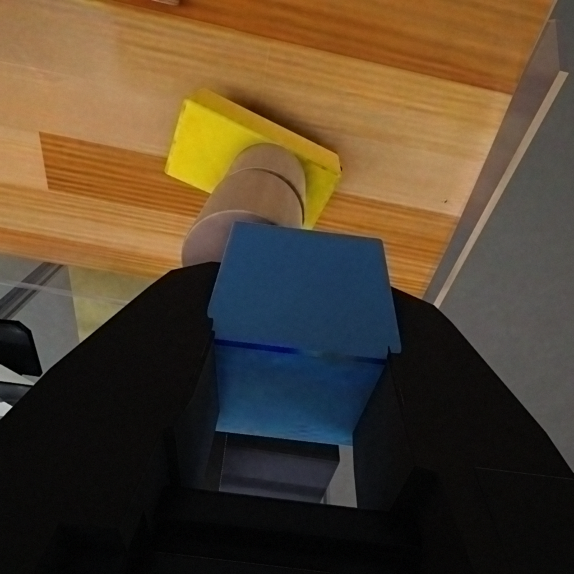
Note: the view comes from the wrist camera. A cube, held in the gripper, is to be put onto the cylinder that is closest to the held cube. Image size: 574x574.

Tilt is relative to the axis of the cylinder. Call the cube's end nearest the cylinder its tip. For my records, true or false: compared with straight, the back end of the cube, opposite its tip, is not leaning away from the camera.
False

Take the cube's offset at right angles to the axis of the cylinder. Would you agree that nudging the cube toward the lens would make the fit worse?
Yes

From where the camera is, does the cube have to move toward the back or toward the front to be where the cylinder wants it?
back

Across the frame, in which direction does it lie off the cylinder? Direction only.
right

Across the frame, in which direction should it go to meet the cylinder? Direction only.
left
